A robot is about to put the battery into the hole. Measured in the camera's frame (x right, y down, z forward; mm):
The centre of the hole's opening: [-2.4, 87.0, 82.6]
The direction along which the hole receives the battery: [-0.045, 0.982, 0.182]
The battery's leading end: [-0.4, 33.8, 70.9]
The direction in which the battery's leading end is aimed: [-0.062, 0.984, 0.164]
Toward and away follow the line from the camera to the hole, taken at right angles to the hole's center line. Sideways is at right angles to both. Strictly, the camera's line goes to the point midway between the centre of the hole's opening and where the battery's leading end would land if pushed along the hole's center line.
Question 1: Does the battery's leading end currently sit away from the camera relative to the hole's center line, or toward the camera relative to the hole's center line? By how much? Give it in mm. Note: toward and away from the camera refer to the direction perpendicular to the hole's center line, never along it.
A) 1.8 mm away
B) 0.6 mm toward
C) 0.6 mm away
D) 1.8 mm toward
D
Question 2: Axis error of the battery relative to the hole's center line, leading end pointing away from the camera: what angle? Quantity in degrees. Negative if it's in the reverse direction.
-1
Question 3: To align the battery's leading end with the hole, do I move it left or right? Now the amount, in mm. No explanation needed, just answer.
0.5 mm right
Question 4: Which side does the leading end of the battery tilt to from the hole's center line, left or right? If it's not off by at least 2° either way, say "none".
none
